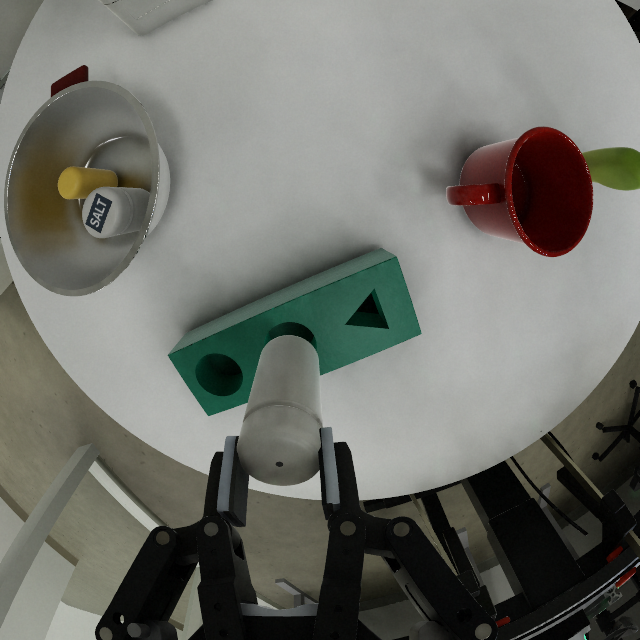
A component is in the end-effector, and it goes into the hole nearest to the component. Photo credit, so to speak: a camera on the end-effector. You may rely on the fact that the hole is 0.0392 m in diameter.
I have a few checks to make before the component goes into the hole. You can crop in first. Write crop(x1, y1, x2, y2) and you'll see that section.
crop(160, 250, 410, 500)
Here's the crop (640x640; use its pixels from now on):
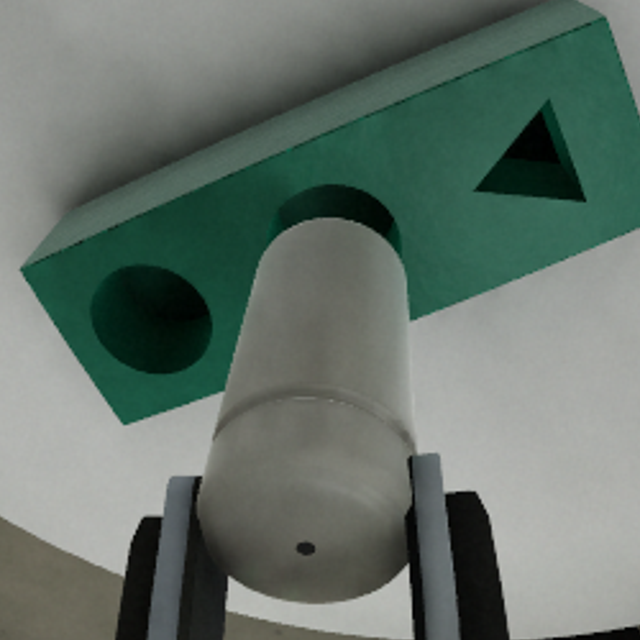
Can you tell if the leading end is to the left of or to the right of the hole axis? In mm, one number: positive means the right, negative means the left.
0.2
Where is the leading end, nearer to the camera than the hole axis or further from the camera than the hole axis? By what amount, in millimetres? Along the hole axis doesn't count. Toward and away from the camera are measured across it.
Nearer, 6.2 mm
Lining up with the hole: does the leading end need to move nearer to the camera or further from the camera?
Further
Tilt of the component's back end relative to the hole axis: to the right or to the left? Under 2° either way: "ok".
ok
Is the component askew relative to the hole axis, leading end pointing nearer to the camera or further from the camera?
Nearer
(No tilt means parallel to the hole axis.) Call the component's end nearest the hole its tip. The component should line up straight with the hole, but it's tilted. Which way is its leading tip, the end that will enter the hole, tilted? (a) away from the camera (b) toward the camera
b
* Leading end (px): [331, 281]
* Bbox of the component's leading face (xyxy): [259, 215, 404, 341]
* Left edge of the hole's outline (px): [265, 242]
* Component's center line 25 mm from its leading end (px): [326, 337]
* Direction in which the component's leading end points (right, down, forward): [-0.03, -0.38, 0.92]
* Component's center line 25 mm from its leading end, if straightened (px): [327, 334]
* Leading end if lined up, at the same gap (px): [329, 303]
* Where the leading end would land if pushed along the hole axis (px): [335, 228]
